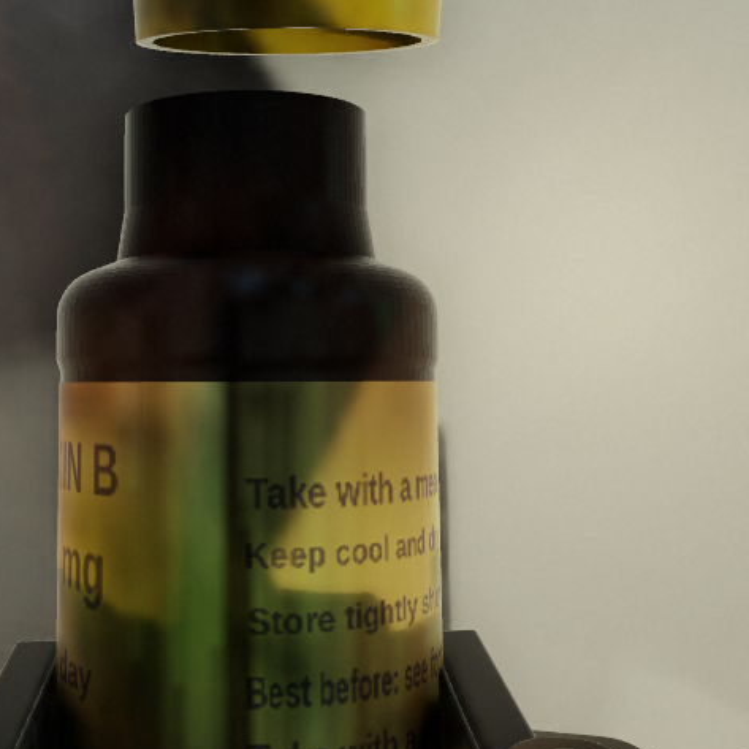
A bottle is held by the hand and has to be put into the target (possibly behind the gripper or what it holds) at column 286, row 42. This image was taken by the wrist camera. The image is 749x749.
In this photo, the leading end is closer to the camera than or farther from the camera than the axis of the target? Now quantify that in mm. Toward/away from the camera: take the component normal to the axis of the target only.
Unclear from this view: somewhere between 5.0 mm closer and 5.0 mm farther. A closer look or another angle would help.

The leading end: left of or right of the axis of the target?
Left

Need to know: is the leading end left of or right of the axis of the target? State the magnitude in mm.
5.4 mm left

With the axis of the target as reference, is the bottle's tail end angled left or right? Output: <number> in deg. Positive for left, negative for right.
-1

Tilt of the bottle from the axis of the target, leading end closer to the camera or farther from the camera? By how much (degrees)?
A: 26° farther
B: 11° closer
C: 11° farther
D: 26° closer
C

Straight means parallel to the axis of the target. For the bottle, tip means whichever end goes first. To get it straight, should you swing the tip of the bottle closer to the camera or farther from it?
closer
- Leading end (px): [245, 119]
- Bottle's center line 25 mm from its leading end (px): [246, 306]
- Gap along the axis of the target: 10.3 mm
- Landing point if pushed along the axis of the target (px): [245, 41]
